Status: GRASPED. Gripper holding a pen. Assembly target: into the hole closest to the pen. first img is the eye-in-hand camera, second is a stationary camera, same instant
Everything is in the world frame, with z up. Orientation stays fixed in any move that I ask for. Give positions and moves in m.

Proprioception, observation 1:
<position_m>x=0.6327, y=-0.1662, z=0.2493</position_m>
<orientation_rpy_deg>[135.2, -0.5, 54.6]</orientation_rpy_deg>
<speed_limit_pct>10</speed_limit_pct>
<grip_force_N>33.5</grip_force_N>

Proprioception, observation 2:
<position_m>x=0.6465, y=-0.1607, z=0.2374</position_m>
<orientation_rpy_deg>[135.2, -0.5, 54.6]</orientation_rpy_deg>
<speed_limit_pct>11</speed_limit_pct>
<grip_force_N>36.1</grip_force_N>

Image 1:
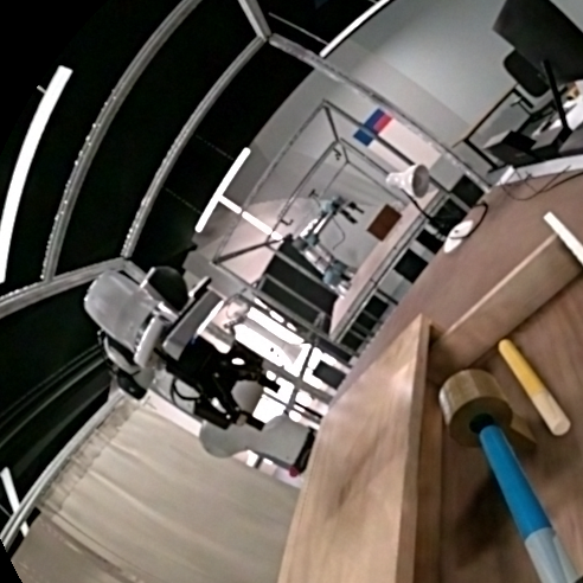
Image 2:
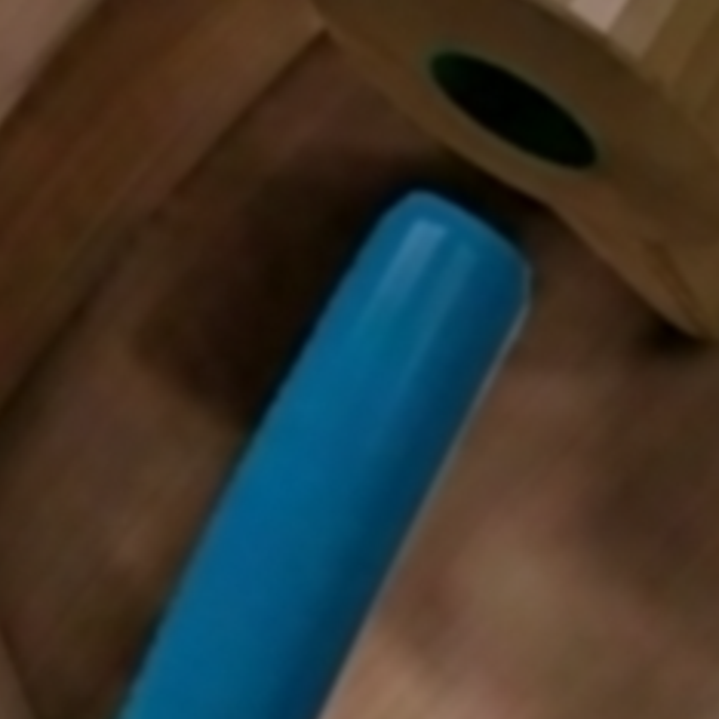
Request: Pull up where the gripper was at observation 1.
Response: x=0.6327, y=-0.1662, z=0.2493
